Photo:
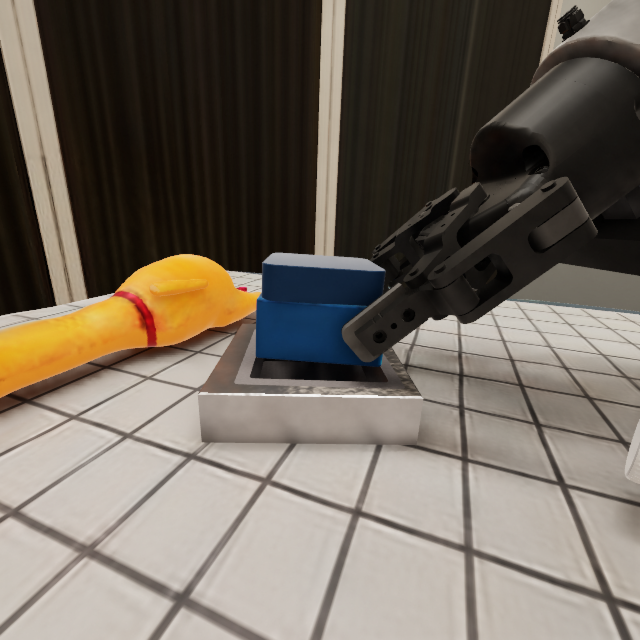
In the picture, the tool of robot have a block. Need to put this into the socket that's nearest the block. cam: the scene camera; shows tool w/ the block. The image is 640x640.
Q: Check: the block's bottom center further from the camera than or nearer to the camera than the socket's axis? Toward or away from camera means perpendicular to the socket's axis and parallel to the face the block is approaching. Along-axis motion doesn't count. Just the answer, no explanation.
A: Further
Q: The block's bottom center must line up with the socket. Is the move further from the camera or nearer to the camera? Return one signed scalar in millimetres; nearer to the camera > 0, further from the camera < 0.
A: 6.7
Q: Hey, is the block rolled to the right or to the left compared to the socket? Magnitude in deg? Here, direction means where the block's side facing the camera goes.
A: 2° left
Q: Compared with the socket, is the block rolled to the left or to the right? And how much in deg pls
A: 2° left
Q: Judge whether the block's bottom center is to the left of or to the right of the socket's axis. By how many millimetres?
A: 0.4 mm right
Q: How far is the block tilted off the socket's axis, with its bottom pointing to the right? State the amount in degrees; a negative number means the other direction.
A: -2
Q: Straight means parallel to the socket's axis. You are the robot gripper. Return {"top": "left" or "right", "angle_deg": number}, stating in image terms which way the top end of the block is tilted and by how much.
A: {"top": "right", "angle_deg": 2}
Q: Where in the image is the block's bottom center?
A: [317, 341]
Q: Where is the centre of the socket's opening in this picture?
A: [316, 353]
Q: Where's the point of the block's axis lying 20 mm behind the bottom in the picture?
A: [319, 310]
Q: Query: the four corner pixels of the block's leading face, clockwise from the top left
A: [269, 322], [365, 329], [381, 367], [250, 359]
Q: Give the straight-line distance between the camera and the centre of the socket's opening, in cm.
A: 19.9 cm
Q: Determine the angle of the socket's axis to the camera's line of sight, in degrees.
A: 67
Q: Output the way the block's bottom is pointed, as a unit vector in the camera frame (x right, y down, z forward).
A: [-0.07, 0.96, 0.28]
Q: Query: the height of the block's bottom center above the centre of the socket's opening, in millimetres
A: 4.7
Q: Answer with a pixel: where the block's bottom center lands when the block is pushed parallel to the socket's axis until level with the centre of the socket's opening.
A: [316, 348]
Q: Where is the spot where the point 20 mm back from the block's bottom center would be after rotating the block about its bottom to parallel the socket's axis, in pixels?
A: [318, 310]
